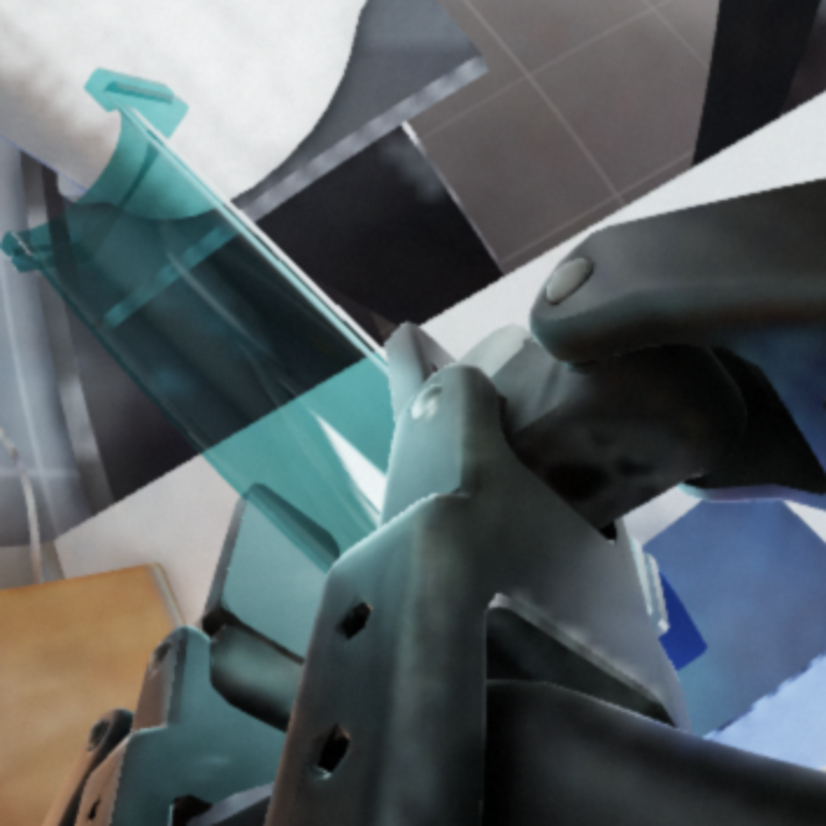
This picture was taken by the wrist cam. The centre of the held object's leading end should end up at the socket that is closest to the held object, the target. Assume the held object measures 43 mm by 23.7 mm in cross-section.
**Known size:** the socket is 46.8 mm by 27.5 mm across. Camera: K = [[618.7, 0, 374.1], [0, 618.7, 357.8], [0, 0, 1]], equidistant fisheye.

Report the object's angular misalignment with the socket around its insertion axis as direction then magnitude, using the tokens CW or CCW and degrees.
CW 8

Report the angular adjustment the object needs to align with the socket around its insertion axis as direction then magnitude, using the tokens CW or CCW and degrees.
CCW 8

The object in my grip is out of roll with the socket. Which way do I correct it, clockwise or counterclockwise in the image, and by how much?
Counterclockwise, by 8°.

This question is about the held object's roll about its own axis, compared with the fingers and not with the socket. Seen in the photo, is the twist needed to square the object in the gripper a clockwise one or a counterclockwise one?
It's a counterclockwise twist.

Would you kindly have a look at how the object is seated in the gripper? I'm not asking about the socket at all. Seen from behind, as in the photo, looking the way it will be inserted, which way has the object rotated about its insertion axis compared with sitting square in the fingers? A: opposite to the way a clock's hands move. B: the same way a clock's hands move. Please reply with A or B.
B

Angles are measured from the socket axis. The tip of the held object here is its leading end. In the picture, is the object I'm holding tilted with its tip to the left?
No

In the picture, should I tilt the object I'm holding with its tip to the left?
Yes

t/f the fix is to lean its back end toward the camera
true

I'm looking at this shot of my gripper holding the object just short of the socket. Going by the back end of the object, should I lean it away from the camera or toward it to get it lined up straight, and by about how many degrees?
Toward the camera, 15°

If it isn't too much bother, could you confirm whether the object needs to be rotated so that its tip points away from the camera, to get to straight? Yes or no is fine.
Yes

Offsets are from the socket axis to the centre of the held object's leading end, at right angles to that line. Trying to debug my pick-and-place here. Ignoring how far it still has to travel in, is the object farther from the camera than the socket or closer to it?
Closer

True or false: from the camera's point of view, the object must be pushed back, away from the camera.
True
